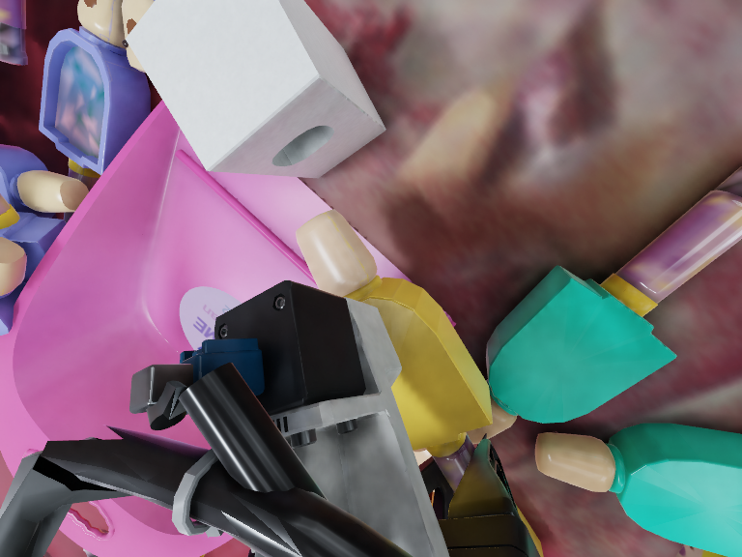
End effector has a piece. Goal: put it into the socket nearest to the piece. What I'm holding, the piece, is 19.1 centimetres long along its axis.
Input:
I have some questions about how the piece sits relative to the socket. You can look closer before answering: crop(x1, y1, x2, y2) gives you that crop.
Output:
crop(110, 0, 530, 420)
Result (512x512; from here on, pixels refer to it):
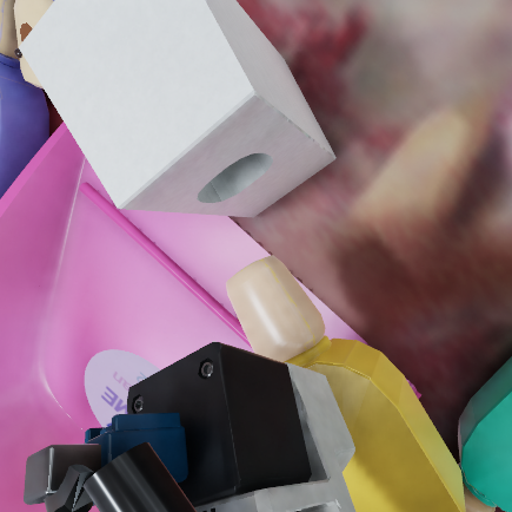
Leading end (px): (248, 266)
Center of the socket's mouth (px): (235, 179)
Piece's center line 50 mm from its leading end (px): (318, 383)
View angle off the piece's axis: 83°
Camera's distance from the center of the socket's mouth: 14.2 cm
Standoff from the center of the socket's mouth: 27 mm
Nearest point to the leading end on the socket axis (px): (275, 249)
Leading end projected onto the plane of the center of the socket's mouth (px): (209, 198)
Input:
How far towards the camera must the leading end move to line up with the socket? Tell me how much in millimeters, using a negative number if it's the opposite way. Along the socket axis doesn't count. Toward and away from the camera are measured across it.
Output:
3
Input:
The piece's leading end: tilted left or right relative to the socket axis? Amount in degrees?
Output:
Left, 1°
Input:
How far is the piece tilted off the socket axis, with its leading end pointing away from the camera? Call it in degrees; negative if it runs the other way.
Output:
-1
